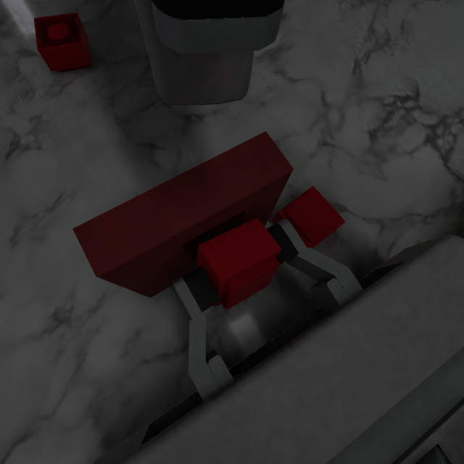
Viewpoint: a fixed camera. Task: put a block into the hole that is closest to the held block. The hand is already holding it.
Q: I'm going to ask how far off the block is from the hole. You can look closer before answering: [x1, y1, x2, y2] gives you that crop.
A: [170, 180, 300, 310]
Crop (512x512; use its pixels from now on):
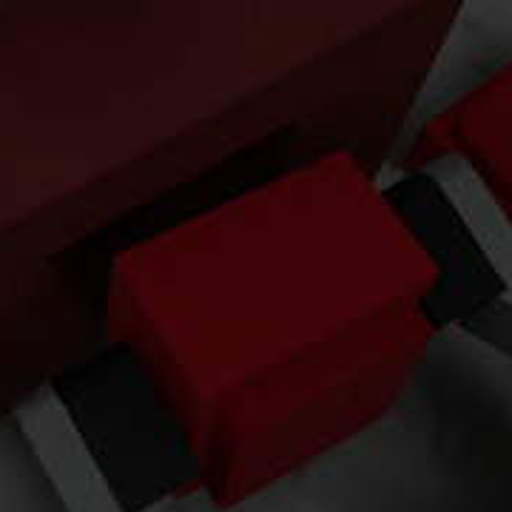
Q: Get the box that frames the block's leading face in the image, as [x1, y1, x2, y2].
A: [101, 146, 344, 378]
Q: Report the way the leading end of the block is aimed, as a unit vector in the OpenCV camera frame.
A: [-0.54, -0.74, 0.40]
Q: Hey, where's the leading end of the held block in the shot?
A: (217, 267)
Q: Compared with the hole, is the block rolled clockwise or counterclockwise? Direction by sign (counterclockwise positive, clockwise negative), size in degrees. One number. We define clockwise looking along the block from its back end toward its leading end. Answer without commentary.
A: -12.7
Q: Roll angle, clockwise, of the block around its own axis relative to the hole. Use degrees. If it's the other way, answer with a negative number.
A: 12.7
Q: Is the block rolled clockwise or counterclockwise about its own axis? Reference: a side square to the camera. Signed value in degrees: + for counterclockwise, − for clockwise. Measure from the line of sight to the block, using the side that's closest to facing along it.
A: -22.3
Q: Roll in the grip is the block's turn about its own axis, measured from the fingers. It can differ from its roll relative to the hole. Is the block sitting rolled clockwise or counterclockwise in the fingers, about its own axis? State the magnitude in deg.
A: clockwise, 10.0 degrees
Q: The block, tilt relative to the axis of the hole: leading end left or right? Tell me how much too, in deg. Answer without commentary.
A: left, 2.6 degrees
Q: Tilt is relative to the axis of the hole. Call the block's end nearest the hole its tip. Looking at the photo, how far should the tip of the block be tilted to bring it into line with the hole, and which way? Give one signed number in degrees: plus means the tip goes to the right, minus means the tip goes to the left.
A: 2.6°
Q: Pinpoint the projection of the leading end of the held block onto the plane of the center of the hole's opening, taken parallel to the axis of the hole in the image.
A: (188, 221)
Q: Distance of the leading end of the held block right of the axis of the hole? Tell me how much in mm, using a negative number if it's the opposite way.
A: 1.5
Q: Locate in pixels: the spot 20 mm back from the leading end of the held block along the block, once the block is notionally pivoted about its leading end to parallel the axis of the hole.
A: (302, 405)
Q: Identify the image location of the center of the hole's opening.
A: (177, 225)
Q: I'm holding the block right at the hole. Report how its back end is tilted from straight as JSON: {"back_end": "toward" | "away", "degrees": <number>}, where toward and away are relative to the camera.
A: {"back_end": "toward", "degrees": 10.7}
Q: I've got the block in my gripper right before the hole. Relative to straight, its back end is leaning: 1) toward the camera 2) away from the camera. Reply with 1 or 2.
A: 1
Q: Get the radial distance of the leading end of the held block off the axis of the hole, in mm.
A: 2.0 mm
